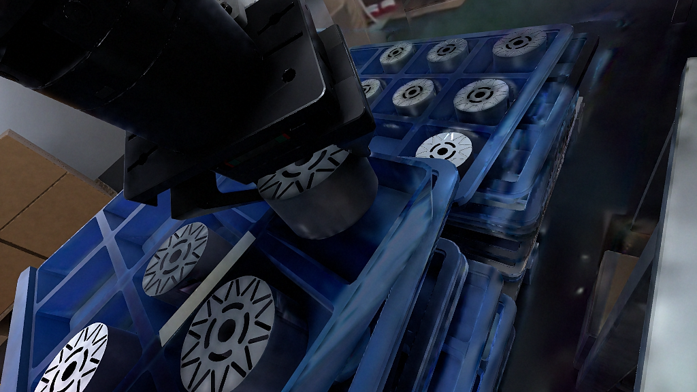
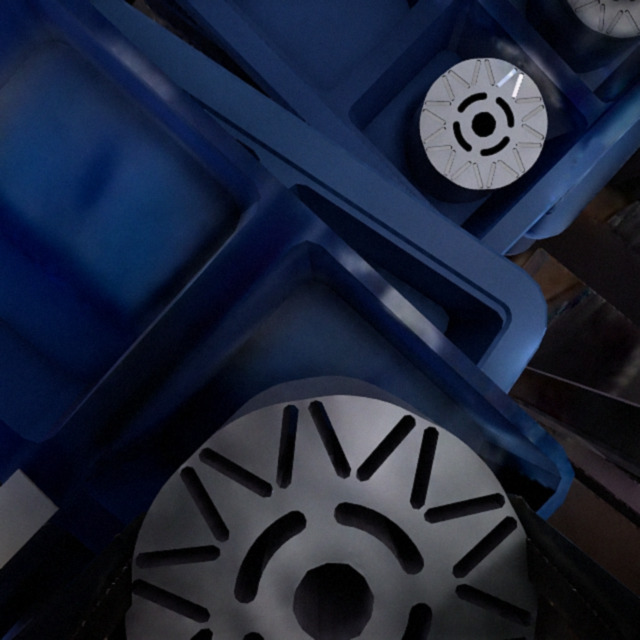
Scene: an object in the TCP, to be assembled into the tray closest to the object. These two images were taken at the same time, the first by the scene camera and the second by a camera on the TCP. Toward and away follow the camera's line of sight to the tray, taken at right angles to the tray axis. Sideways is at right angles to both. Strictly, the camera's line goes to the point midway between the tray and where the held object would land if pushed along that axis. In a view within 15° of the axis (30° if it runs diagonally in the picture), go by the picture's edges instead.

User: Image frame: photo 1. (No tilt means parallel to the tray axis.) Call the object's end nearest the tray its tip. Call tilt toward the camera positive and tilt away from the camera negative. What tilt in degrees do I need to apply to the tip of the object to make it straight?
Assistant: -5°
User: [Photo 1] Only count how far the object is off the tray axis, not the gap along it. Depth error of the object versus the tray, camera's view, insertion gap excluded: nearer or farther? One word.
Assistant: nearer
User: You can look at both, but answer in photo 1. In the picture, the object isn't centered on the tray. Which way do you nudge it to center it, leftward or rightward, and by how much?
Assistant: Rightward, 2 mm
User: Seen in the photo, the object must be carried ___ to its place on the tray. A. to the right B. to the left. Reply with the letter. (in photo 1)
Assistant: A
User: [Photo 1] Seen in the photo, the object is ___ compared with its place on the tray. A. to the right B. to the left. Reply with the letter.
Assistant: B
